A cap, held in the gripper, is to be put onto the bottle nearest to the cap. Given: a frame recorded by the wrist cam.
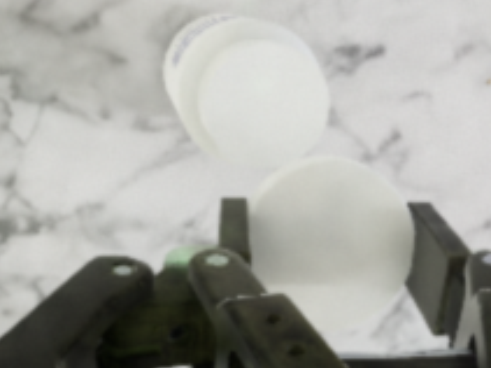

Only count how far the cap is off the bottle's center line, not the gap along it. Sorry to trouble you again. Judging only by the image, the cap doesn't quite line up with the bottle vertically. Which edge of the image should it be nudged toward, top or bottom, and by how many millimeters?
Top, 30.9 mm

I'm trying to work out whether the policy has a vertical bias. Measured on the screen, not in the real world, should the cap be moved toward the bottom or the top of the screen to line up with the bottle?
Top

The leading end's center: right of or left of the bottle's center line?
right

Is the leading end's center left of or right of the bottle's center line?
right

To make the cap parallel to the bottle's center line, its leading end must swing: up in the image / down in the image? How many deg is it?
up, 9 deg

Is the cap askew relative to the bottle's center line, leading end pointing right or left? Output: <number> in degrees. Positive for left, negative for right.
-9

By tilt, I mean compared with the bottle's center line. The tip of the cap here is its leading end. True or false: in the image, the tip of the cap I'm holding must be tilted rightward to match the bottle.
False
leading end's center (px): (322, 238)
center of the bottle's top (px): (268, 107)
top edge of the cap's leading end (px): (324, 154)
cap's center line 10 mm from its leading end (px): (328, 247)
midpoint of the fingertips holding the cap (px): (322, 230)
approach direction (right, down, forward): [-0.17, -0.19, 0.97]
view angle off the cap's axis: 17 deg
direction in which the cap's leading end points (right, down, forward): [-0.01, -0.04, 1.00]
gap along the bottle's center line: 34.1 mm
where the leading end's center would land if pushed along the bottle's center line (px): (289, 198)
